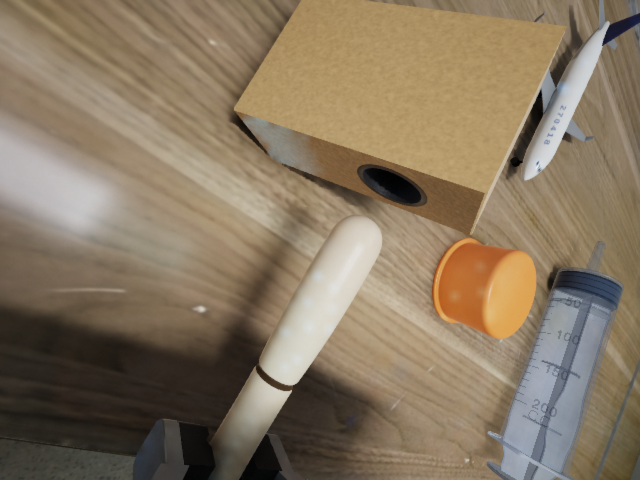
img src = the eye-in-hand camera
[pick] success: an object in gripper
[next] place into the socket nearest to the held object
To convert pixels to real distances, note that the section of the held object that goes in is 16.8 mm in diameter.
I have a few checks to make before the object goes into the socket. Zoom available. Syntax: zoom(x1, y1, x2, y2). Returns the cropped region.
zoom(190, 40, 570, 420)
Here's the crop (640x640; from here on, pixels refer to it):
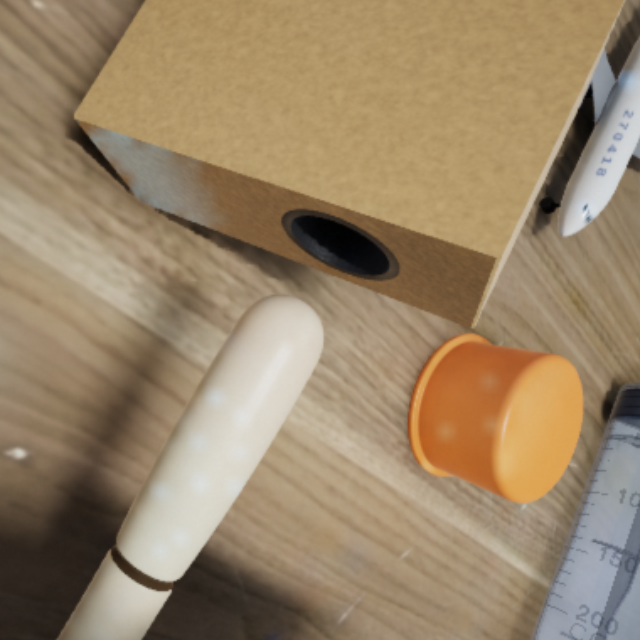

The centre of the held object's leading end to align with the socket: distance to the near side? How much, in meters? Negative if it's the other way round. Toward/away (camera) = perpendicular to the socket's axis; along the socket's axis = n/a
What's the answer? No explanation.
-0.0056

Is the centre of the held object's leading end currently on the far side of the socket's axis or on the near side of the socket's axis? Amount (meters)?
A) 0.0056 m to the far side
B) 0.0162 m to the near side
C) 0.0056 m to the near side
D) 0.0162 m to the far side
C

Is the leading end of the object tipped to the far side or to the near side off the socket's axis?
Near side

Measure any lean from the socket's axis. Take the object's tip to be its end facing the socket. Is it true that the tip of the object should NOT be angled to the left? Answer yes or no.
no

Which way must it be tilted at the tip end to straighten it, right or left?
left
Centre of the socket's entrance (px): (338, 246)
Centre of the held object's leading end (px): (301, 300)
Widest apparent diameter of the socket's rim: 108 px
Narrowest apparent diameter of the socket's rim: 40 px
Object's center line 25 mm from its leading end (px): (231, 418)
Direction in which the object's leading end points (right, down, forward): [0.51, -0.86, -0.01]
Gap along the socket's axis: 0.0145 m
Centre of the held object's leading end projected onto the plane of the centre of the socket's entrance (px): (337, 233)
